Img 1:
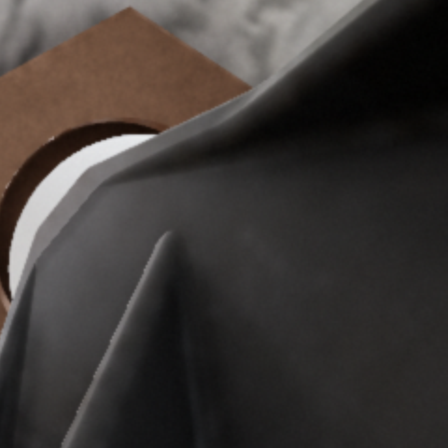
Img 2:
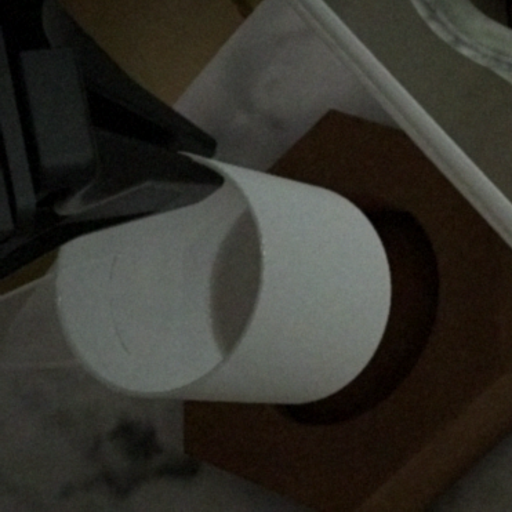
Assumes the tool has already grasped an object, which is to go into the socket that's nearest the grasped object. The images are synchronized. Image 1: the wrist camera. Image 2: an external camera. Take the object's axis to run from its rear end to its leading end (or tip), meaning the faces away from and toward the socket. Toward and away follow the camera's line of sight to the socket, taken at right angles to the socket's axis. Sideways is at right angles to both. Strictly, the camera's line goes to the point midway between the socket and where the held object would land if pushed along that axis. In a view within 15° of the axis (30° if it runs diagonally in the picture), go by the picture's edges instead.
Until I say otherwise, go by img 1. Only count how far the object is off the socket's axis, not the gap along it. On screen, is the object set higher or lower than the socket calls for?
lower
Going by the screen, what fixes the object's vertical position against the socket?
Bring it higher
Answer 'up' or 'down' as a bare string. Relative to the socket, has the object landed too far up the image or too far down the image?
down
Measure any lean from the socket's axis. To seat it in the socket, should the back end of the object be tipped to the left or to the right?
left
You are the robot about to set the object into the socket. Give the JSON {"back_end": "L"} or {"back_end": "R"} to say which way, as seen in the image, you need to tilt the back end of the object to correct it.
{"back_end": "L"}
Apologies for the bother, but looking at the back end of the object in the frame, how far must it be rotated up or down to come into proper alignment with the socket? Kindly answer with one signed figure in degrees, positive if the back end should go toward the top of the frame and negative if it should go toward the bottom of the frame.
+7°
